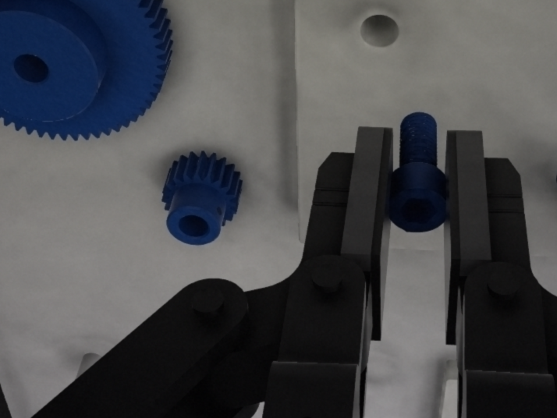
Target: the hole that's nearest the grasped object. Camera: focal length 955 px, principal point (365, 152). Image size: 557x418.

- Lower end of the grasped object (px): (418, 125)
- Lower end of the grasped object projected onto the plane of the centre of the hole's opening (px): (418, 40)
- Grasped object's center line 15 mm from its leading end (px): (418, 171)
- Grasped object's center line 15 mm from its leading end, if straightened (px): (418, 171)
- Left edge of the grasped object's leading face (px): (400, 124)
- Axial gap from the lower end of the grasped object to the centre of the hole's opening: 33.0 mm
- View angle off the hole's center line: 33 degrees

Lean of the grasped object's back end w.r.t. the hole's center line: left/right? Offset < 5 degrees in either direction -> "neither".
neither

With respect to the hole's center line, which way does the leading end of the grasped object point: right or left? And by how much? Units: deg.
0 degrees
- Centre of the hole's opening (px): (379, 31)
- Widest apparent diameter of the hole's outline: 38 px
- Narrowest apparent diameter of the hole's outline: 32 px

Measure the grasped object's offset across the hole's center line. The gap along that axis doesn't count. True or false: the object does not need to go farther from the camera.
True
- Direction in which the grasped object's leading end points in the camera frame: [0.05, -0.65, 0.76]
